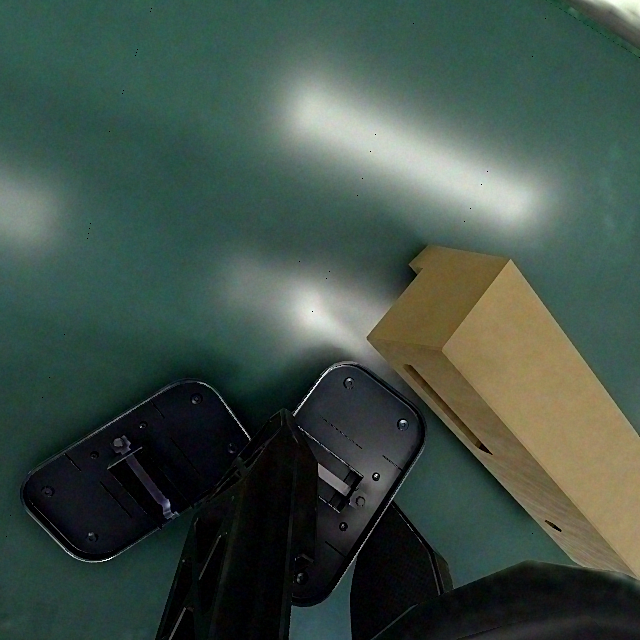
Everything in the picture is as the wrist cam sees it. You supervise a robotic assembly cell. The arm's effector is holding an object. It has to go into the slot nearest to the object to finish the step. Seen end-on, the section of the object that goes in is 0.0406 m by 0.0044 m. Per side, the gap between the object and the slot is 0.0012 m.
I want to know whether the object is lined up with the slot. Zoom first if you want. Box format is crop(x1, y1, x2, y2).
crop(240, 260, 530, 550)
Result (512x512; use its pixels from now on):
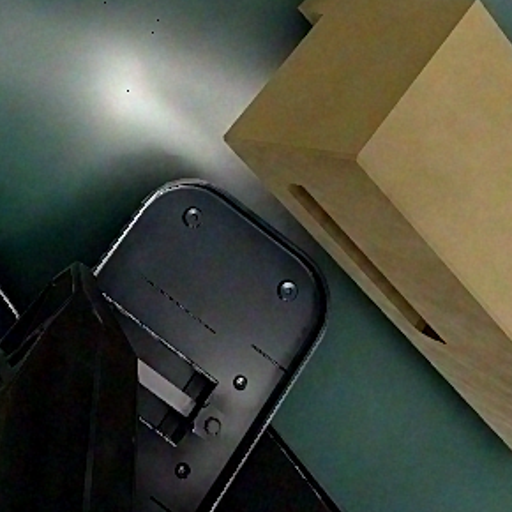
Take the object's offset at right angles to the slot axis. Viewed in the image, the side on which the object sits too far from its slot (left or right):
Left
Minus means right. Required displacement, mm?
-18.5 mm
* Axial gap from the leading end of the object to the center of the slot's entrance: 2.8 mm
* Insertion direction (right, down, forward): [0.64, -0.73, 0.25]
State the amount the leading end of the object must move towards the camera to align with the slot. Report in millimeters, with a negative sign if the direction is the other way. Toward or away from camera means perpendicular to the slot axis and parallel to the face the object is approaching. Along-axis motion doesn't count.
8.9
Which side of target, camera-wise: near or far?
Far.
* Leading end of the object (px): [263, 222]
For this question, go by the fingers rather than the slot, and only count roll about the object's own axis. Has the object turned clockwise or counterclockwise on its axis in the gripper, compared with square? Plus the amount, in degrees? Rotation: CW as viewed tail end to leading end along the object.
20° counterclockwise
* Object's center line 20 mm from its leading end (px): [201, 311]
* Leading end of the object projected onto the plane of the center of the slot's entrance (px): [272, 210]
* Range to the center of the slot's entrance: 14.7 cm
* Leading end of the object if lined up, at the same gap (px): [356, 277]
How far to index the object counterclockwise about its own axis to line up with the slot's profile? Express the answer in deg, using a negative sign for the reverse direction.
-21
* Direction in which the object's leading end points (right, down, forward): [0.59, -0.76, 0.27]
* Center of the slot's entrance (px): [365, 265]
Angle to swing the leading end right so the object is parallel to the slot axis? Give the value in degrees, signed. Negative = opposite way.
3
